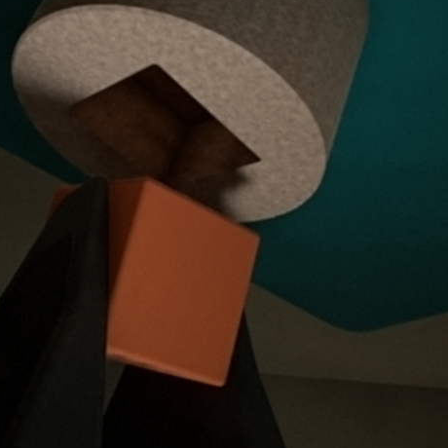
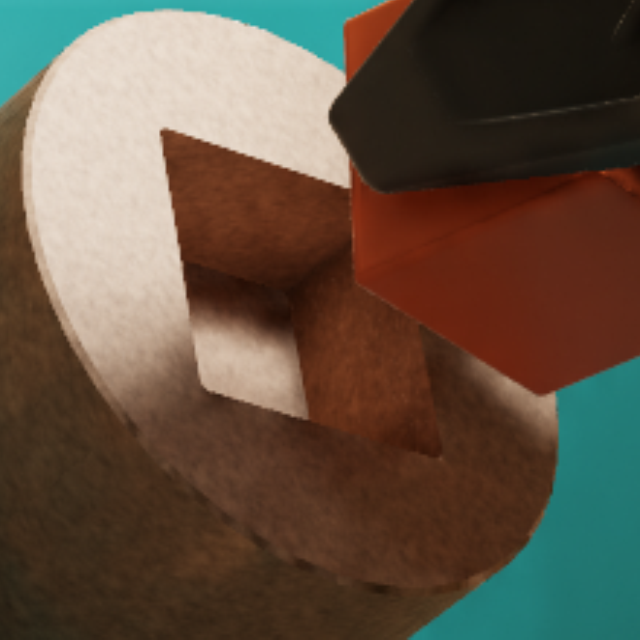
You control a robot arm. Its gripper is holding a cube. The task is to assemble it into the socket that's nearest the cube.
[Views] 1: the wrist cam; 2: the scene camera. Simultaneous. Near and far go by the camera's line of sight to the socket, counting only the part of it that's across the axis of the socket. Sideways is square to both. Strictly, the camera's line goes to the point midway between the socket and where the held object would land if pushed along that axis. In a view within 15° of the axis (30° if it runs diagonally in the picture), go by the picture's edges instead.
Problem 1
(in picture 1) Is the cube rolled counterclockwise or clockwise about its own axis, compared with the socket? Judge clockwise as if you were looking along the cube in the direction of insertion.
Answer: clockwise

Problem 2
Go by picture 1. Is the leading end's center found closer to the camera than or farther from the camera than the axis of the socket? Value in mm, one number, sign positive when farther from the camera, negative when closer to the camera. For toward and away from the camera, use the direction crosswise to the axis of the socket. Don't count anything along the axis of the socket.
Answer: 1

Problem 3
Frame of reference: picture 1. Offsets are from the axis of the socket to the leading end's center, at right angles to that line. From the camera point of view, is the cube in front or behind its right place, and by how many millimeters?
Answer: Behind, 1 mm

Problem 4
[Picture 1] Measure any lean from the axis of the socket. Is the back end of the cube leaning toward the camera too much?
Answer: No

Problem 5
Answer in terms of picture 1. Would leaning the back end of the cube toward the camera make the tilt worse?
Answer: No

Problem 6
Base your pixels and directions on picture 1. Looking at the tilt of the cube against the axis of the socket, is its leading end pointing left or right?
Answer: left

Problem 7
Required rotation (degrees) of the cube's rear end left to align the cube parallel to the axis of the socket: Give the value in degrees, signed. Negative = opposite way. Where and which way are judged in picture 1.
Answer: 7

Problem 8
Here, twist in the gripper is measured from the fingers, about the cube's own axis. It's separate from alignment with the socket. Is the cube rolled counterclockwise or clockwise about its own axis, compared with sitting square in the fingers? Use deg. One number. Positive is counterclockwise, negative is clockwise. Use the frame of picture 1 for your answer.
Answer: 0
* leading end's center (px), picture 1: (156, 209)
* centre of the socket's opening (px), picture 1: (160, 133)
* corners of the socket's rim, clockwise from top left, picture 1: (64, 108), (155, 62), (263, 160), (163, 188)
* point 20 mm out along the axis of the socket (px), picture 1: (124, 215)
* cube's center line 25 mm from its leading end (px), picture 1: (121, 334)
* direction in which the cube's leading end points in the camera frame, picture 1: [0.27, -0.94, 0.21]
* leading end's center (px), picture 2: (439, 211)
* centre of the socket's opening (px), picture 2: (301, 293)
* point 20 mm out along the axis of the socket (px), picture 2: (431, 187)
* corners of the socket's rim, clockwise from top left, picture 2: (158, 125), (395, 203), (444, 461), (201, 388)
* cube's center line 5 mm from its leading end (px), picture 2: (480, 193)
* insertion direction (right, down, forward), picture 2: [-0.60, 0.53, 0.60]
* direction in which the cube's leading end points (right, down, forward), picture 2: [-0.77, 0.37, 0.53]
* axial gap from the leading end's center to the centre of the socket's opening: 15 mm
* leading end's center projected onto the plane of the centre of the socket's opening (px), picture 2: (339, 292)
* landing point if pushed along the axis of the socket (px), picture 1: (182, 146)
